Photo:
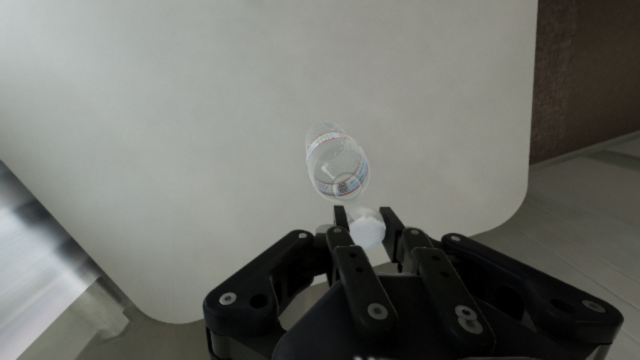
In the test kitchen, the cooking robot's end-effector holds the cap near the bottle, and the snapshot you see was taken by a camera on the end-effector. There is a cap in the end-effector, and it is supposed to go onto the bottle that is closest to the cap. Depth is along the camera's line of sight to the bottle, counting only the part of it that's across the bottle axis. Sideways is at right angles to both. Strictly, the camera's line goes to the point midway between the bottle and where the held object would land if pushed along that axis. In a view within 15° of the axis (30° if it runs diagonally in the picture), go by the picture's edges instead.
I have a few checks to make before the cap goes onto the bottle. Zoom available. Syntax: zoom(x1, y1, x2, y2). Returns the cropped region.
zoom(300, 180, 410, 290)
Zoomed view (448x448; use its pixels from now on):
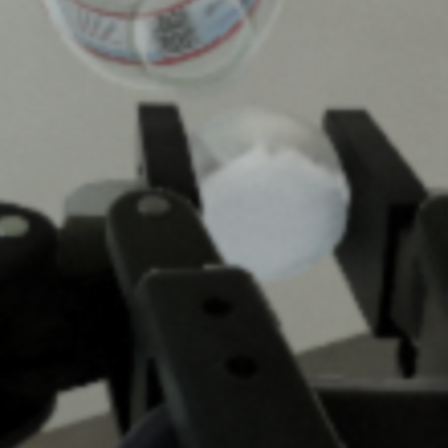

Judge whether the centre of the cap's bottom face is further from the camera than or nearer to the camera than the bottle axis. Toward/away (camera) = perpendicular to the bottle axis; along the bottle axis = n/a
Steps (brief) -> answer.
Leading end at (253, 176), bottle at (200, 50)
Gap along the axis ≈ 33.9 mm
Pushed straight on, it lands at (211, 83)
Its miss has a component of 34.7 px further from the camera
Scale that way ≈ 4.35 px/mm
Offset = 34.7 / 4.35 = 8.0 mm
Final answer: Further

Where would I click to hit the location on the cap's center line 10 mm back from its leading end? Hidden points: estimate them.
(264, 212)

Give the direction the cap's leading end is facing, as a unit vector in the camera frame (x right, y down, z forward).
[0.00, -0.40, 0.92]

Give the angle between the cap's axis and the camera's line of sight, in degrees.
35°
